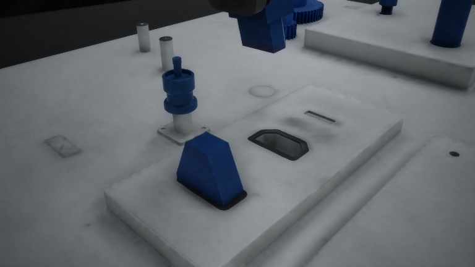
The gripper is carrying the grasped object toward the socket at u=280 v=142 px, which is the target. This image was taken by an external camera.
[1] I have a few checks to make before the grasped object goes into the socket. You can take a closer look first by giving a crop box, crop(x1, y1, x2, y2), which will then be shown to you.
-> crop(140, 0, 380, 240)
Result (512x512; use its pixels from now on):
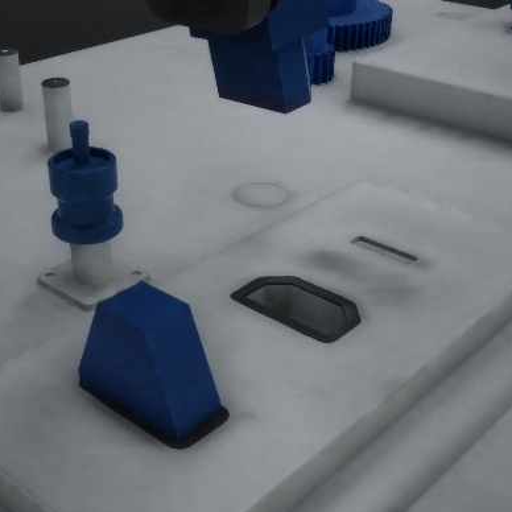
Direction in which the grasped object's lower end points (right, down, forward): [0.20, 0.85, 0.49]
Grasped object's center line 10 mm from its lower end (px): (258, 38)
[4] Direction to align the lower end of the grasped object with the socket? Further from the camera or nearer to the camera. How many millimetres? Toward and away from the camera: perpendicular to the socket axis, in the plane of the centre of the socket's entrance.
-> Nearer, 7.9 mm
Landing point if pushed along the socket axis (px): (262, 279)
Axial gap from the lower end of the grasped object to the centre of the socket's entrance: 35.2 mm
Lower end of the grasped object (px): (268, 98)
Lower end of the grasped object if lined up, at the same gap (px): (312, 115)
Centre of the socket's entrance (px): (300, 303)
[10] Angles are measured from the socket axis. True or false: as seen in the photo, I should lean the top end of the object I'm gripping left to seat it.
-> False
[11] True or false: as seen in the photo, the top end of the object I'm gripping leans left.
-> True
